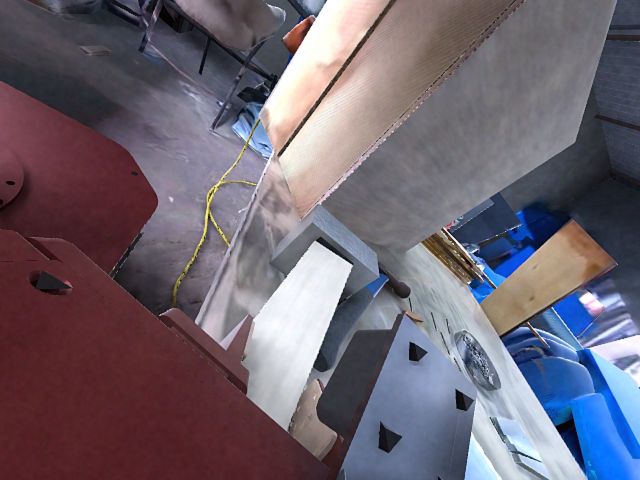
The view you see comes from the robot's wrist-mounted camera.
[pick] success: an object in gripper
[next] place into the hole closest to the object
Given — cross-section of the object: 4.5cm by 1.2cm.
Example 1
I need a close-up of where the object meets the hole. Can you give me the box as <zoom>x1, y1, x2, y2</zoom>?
<zoom>130, 160, 450, 480</zoom>
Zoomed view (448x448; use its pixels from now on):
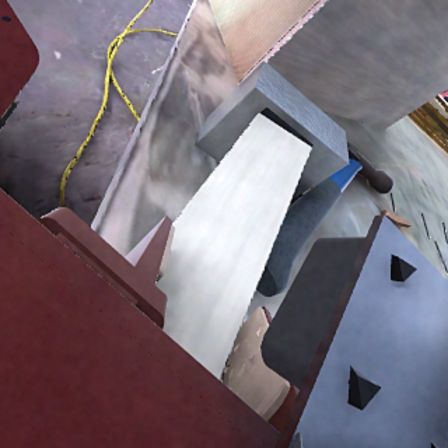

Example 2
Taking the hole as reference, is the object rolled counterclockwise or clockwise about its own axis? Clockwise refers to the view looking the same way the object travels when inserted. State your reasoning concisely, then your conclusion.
Across its leading end, its midline runs from x=255, y=118 to x=308, y=152
Matched to the hole, that would run from x=259, y=112 to x=303, y=156
So it's rolled about 15° counterclockwise
So: counterclockwise

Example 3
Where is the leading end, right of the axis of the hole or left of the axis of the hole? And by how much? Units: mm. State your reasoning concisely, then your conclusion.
Leading end at x=281, y=135, hole at x=284, y=132
Gap along the axis ≈ 9.5 mm
Pushed straight in, it lands at x=282, y=127
Its miss has a component of 1.8 px left
Scale that way ≈ 1.34 px/mm
Offset = 1.8 / 1.34 = 1.3 mm
So: left, 1.3 mm

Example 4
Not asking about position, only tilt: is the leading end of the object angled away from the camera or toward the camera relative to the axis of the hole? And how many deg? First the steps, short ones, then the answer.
Leading end at x=281, y=135
50 mm back along its center line: x=256, y=179
If it were straight, that would be at x=274, y=188
The difference has a component of 3.9 px toward the camera
At about 1.18 px/mm, that's 3.9 / 1.18 = 3.3 mm
Its back end leans asin(3.3 / 50) = 4° that way, so its leading end points away from the camera
So: away, 4°

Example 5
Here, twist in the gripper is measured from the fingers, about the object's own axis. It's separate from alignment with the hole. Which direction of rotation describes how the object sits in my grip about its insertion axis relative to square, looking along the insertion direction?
Counterclockwise

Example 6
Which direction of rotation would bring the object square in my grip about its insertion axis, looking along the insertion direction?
Clockwise
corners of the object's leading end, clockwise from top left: x=259, y=112, x=312, y=147, x=303, y=157, x=252, y=123
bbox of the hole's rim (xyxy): [253, 106, 314, 155]
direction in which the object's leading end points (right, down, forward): [0.34, -0.46, 0.82]
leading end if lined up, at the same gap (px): x=282, y=140
